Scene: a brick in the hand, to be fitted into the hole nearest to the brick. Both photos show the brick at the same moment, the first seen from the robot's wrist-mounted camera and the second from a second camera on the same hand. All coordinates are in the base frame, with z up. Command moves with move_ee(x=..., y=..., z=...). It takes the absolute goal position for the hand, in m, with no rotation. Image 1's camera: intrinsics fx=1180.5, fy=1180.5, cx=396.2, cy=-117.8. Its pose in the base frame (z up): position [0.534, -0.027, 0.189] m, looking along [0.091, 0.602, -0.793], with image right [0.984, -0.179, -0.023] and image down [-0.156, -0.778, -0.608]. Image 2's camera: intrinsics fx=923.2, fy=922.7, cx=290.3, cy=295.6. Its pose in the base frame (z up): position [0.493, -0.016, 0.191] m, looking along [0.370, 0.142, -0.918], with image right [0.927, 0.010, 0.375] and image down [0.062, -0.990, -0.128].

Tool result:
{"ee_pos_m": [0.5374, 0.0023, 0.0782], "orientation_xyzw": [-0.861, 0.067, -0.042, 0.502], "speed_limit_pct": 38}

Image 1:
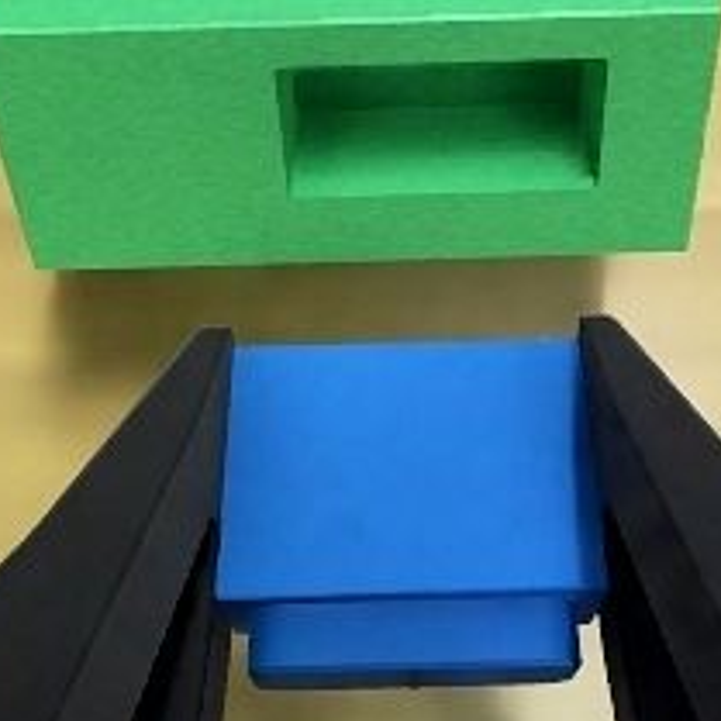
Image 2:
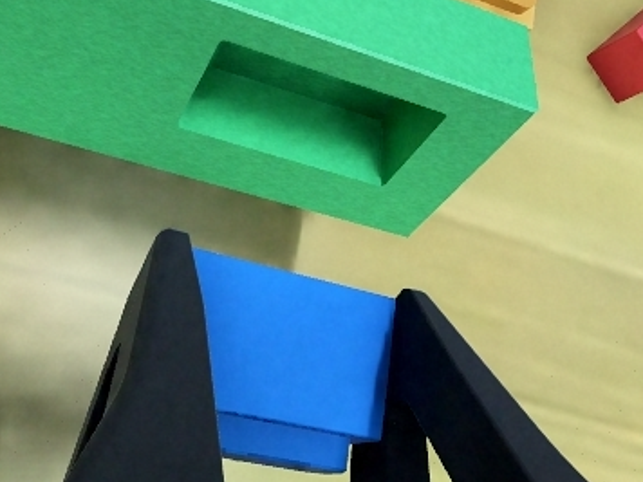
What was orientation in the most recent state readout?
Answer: [-0.861, 0.067, -0.042, 0.502]
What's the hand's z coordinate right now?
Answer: 0.0782 m
